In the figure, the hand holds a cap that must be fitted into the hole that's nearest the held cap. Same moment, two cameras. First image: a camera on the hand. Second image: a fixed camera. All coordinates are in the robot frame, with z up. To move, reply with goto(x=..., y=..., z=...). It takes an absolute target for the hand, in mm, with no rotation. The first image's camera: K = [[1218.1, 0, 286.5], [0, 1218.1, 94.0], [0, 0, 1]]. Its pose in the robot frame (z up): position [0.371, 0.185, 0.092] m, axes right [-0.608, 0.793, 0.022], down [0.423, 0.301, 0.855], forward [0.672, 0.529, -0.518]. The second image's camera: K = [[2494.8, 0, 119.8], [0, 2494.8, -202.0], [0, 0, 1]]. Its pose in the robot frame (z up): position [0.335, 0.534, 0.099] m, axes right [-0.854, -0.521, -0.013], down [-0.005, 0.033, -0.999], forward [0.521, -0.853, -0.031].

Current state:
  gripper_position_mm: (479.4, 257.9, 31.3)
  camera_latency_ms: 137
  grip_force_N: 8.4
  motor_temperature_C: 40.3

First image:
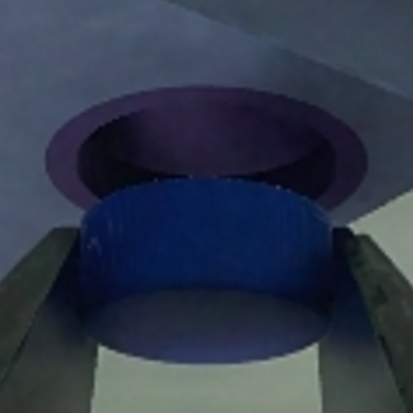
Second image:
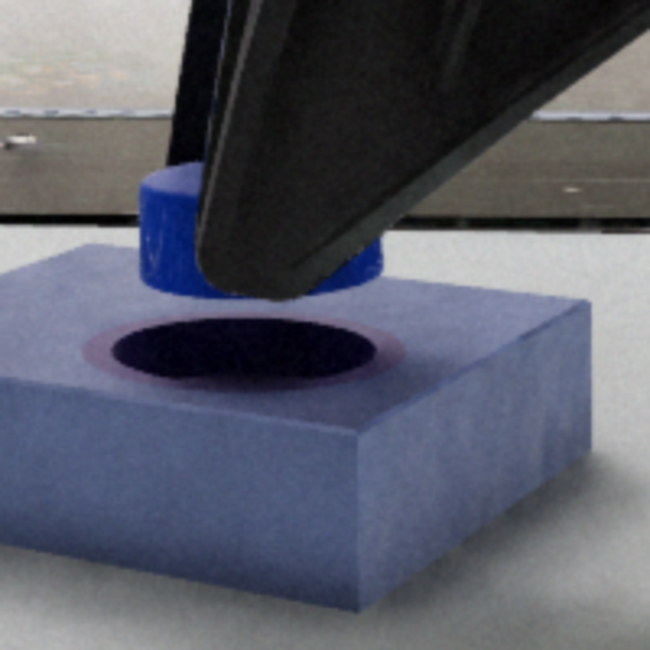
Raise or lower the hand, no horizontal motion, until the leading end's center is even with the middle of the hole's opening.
goto(x=479.4, y=257.9, z=21.7)
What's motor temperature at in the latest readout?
40.3 C
